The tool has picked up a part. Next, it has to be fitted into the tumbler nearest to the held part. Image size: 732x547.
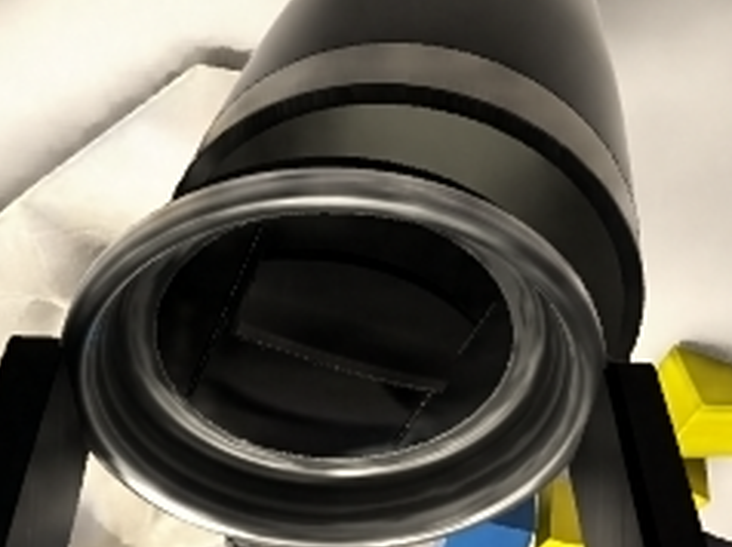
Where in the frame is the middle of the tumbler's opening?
x=393, y=308
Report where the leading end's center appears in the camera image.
x=335, y=342
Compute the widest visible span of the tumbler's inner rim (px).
448
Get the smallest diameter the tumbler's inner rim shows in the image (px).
350
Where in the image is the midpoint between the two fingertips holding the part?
x=335, y=357
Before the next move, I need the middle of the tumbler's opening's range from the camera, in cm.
13.8 cm
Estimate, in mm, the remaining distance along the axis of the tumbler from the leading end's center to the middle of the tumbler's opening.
9.3 mm
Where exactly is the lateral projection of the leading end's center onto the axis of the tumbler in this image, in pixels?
x=384, y=350
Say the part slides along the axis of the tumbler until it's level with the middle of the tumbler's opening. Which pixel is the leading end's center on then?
x=346, y=300
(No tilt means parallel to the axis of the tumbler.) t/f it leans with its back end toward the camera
false
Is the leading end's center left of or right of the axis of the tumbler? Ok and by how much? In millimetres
7.0 mm left
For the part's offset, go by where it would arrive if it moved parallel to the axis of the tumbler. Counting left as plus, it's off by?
7.0 mm
